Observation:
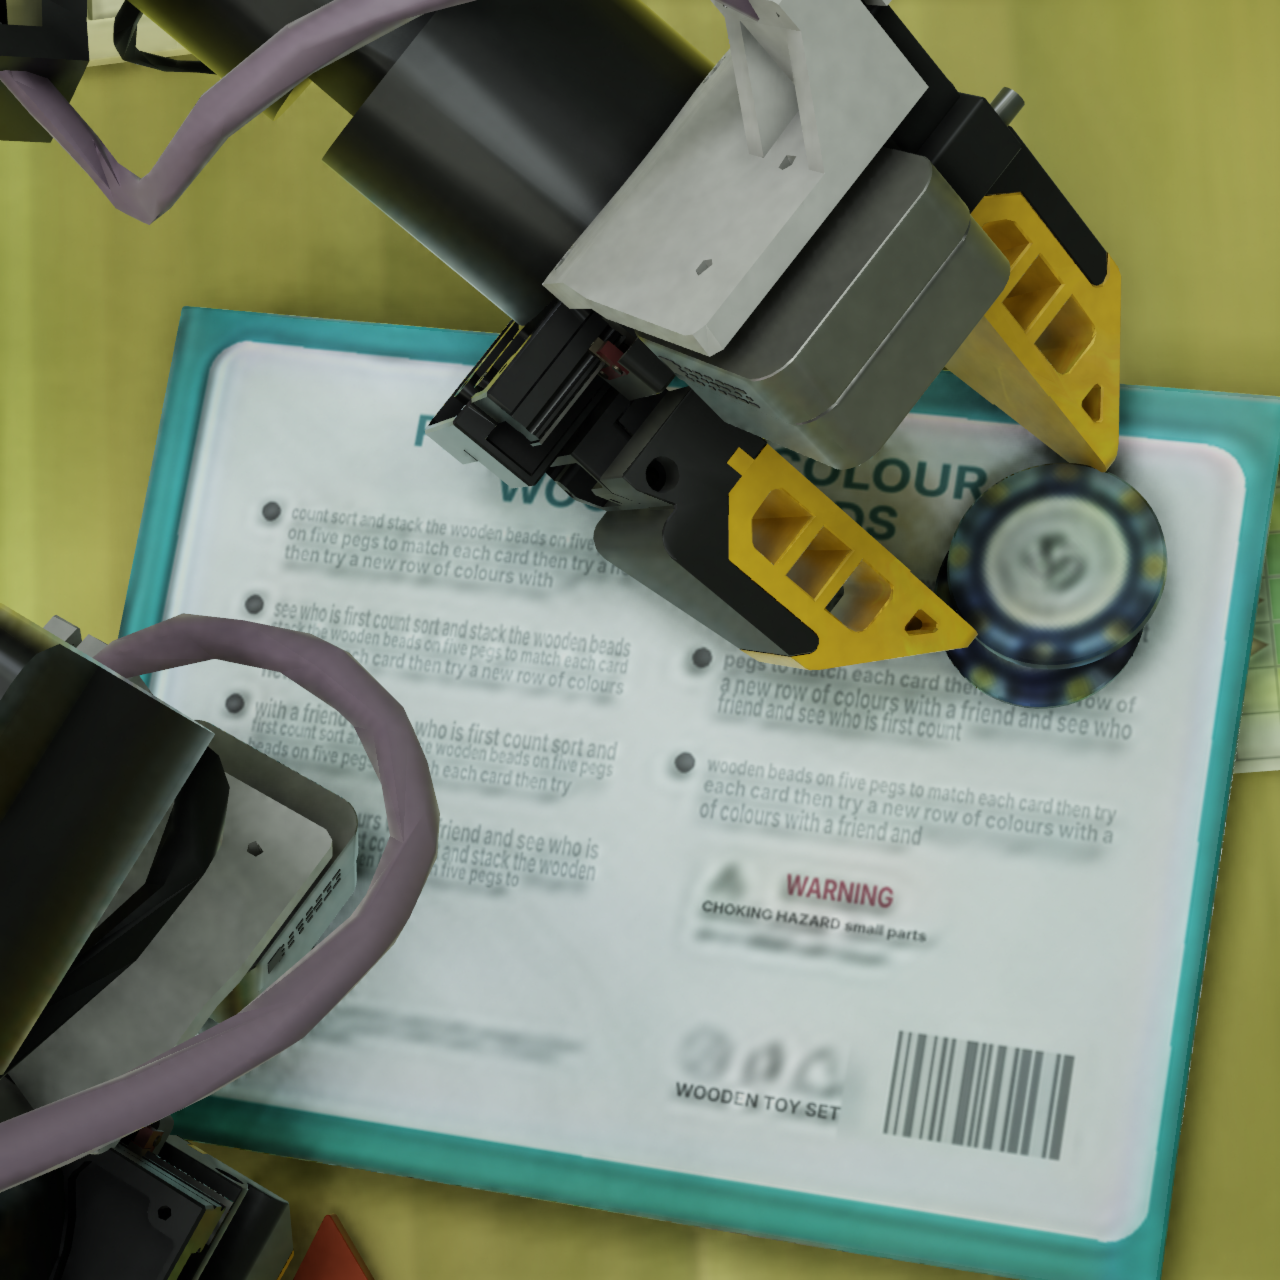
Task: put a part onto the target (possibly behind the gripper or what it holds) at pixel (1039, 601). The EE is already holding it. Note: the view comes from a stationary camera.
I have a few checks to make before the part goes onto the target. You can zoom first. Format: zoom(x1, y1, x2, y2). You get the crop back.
zoom(800, 310, 1250, 760)
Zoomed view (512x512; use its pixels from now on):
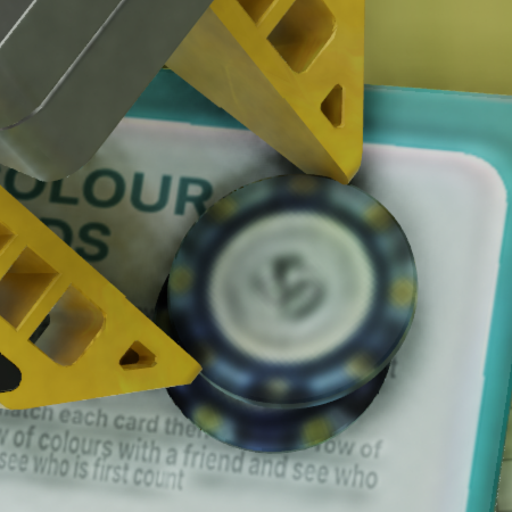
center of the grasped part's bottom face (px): [292, 293]
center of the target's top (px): [272, 332]
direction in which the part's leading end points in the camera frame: [0.28, 0.35, 0.89]
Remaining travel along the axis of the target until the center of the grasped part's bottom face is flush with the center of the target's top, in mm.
Hard to tell when looking along the axis: about 0 to 40 mm. A side view would settle it.
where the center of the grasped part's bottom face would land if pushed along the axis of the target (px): [292, 310]
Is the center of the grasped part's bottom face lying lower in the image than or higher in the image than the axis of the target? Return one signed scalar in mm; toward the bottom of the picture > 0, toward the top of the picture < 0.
-3.6
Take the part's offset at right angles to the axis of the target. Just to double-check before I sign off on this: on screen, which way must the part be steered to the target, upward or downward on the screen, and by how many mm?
Downward, 3.6 mm
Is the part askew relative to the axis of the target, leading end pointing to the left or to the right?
right
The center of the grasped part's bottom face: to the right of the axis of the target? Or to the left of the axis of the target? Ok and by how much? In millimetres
right, 3.5 mm
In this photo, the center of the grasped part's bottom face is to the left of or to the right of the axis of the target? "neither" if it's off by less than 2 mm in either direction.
right
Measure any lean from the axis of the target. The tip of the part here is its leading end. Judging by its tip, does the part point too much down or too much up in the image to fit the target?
down
